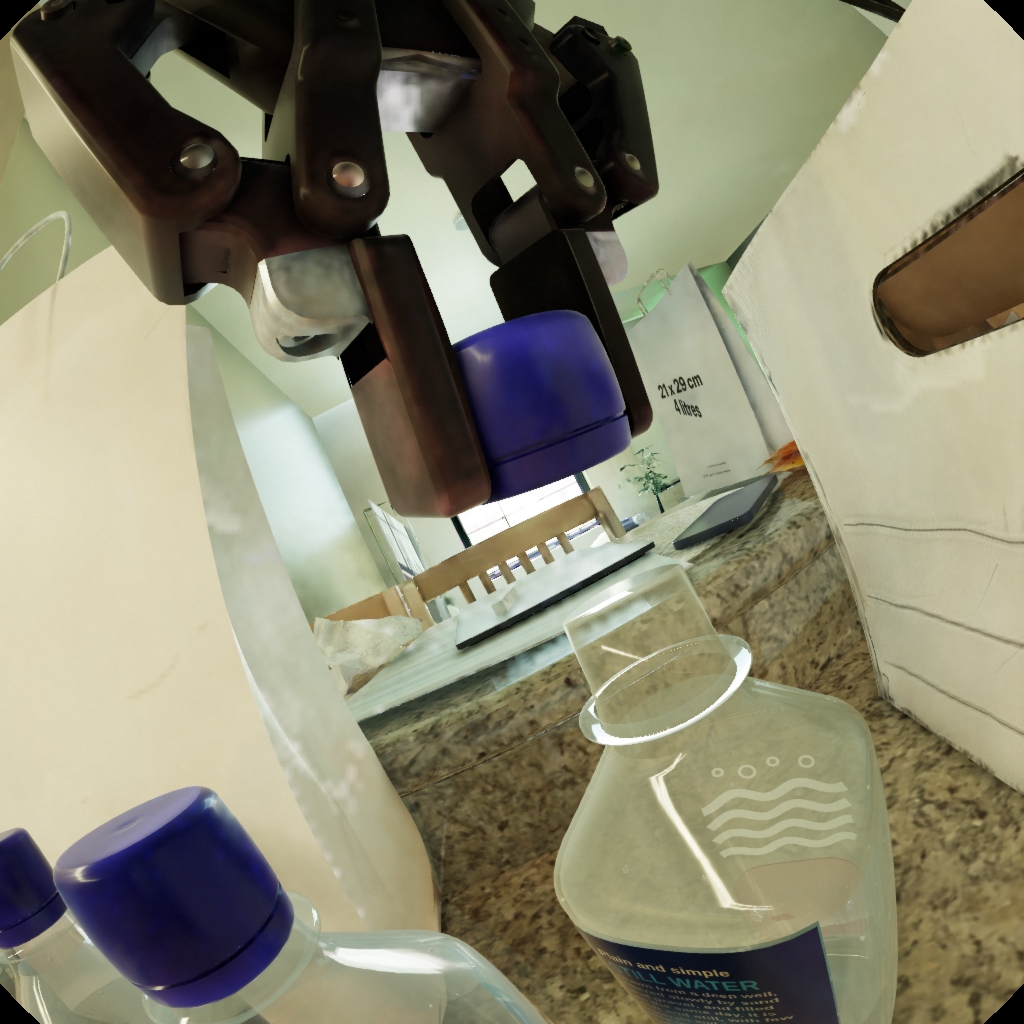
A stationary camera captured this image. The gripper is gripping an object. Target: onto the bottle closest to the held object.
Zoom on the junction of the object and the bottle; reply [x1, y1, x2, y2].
[450, 320, 970, 840]
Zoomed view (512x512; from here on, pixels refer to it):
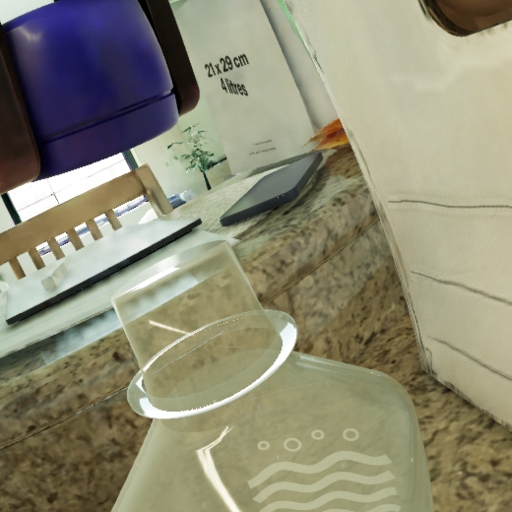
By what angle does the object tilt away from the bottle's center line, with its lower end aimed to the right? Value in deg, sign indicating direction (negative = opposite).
-7
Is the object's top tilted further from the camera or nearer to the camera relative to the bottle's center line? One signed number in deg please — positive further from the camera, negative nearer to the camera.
-11
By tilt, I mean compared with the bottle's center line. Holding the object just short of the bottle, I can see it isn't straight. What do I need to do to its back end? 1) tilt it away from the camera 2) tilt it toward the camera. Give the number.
1
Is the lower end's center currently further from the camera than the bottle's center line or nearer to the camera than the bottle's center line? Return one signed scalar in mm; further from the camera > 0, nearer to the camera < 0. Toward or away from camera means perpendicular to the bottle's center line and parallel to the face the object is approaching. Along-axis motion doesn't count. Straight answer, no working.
-6.4
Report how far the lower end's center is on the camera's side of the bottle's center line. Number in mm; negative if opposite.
6.4
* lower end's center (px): (95, 151)
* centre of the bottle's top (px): (168, 270)
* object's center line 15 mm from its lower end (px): (61, 62)
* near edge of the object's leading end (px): (96, 163)
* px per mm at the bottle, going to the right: 5.8
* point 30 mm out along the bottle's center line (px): (91, 115)
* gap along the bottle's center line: 23.5 mm
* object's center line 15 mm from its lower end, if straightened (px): (53, 70)
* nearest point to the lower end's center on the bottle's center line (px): (108, 148)
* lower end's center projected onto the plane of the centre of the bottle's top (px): (160, 283)
